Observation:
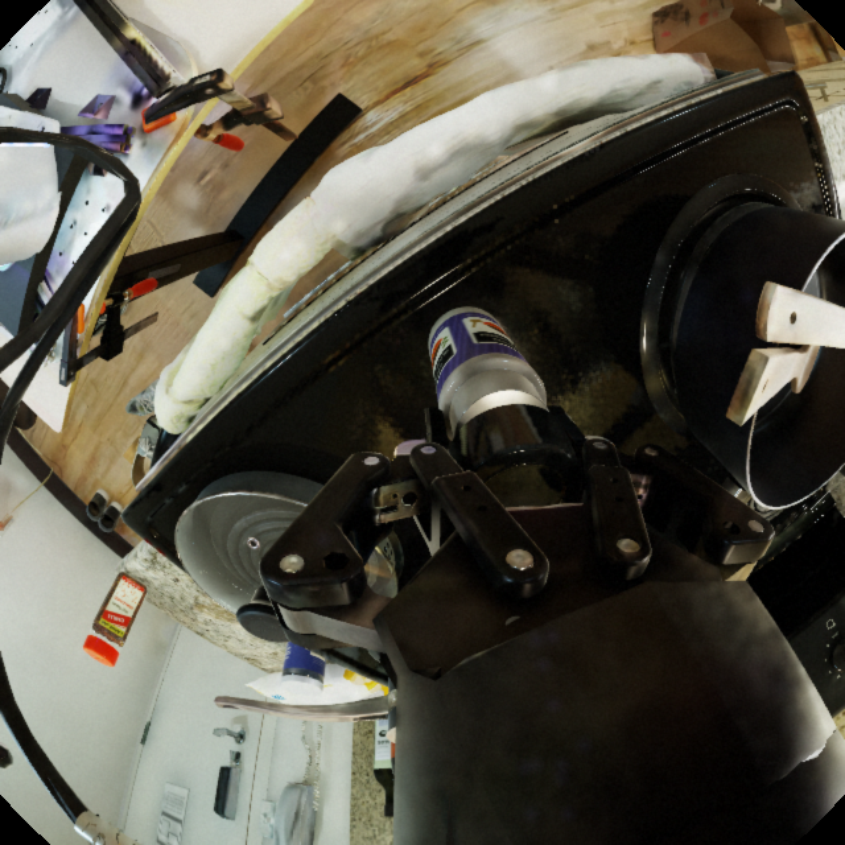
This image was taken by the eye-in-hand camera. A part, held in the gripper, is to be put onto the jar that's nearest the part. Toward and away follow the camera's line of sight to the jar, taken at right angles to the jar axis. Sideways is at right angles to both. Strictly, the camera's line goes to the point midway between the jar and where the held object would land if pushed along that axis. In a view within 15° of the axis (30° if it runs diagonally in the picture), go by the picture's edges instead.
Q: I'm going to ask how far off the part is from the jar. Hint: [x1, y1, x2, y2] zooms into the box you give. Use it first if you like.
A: [430, 320, 640, 530]
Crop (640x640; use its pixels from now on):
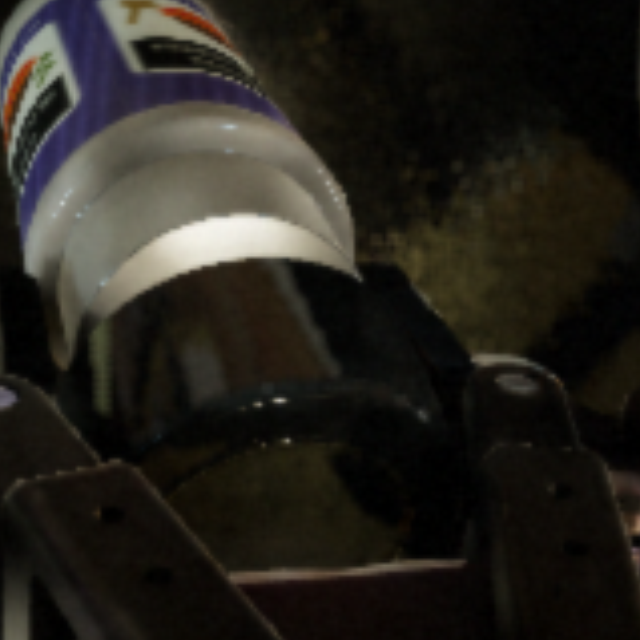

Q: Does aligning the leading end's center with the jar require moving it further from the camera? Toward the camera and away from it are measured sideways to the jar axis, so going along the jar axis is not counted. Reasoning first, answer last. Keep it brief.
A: Leading end at (237, 405), jar at (225, 351)
Gap along the axis ≈ 7.5 mm
Pushed straight on, it lands at (224, 371)
Its miss has a component of 17.7 px further from the camera
Scale that way ≈ 6.42 px/mm
Offset = 17.7 / 6.42 = 2.8 mm
Answer: No

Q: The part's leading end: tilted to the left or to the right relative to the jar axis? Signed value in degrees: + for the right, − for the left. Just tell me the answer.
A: 3

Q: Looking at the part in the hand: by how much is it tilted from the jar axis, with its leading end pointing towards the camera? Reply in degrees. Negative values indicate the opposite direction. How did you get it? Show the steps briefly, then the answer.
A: Leading end at (237, 405)
20 mm back along its center line: (272, 529)
If it were straight, that would be at (277, 511)
The difference has a component of 15.5 px further from the camera
At about 6.56 px/mm, that's 15.5 / 6.56 = 2.4 mm
Its tail end leans asin(2.4 / 20) = 7° that way, so its leading end points nearer to the camera
Answer: 7

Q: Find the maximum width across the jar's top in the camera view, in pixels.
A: 304

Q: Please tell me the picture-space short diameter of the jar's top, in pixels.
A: 248

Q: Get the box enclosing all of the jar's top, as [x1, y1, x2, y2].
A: [73, 212, 372, 473]

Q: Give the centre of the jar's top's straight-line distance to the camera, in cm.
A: 14.9 cm

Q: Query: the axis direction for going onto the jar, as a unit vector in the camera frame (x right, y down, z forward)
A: [-0.04, -0.51, 0.86]

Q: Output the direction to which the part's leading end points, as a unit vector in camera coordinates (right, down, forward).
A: [-0.03, -0.62, 0.78]

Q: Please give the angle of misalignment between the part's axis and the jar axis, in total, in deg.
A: 8
